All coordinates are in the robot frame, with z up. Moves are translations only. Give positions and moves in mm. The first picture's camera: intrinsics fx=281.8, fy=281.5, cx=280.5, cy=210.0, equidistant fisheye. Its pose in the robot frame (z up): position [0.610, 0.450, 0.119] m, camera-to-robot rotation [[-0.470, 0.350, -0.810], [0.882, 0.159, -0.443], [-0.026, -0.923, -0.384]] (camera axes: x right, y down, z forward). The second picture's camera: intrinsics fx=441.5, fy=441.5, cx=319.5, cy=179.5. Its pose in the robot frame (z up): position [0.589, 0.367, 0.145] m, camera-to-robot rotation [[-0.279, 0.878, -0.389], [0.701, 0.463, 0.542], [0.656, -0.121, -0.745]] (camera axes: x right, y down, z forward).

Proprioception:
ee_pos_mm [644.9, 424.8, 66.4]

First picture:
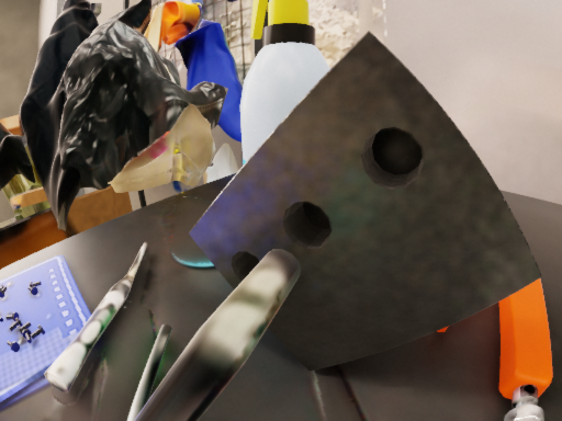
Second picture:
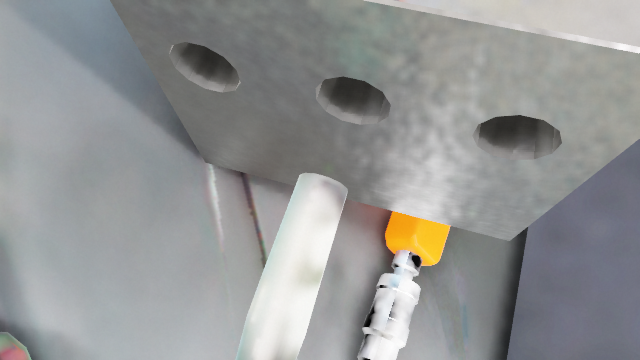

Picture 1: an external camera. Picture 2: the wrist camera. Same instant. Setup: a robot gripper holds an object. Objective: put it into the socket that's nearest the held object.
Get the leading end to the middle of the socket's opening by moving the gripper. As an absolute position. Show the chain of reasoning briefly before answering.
Now at [644.9, 424.8, 66.4]
Move by [-19.5, -1.5, 3.1]
x: 644.9 - 19.5 = 625.4
y: 424.8 - 1.5 = 423.3
z: 66.4 + 3.1 = 69.5
Answer: [625.4, 423.3, 69.5]
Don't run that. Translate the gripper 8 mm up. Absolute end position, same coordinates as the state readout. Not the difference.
[644.9, 424.8, 74.4]
